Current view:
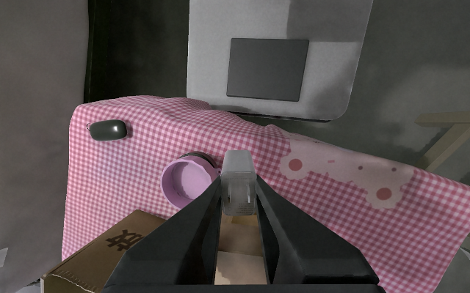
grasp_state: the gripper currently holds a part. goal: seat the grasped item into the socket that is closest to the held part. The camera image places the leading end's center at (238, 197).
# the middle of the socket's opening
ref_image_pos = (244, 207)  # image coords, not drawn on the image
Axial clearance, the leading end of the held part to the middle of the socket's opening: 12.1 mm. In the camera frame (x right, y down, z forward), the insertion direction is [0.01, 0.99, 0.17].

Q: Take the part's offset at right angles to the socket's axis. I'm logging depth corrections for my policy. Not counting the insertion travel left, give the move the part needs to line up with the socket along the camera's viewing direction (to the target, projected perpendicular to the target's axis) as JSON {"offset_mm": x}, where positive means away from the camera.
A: {"offset_mm": 3.2}
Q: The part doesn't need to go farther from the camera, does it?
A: Yes, it does.
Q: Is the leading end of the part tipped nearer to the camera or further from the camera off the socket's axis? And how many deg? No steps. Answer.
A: 9° further
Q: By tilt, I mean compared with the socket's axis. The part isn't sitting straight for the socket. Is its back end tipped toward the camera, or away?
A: Toward
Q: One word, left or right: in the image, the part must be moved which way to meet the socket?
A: right
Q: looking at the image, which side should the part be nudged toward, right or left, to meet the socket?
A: right
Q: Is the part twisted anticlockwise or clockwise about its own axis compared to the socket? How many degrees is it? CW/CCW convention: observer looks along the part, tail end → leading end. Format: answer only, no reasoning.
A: 8° anticlockwise
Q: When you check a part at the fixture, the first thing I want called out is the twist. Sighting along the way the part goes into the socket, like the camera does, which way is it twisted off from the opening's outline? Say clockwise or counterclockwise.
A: counterclockwise
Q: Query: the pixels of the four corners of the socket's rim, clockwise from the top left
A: (233, 194), (259, 196), (260, 226), (224, 222)
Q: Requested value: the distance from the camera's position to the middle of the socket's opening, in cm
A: 15.1 cm
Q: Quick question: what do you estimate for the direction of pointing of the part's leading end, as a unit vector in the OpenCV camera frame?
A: [0.02, 0.95, 0.32]
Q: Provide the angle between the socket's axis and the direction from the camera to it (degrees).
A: 57
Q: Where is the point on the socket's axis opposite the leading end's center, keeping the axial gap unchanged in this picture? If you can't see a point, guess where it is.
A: (244, 196)
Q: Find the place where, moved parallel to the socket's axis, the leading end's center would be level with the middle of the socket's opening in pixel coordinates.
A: (238, 209)
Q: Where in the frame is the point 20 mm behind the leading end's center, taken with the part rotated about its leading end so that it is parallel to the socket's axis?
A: (238, 177)
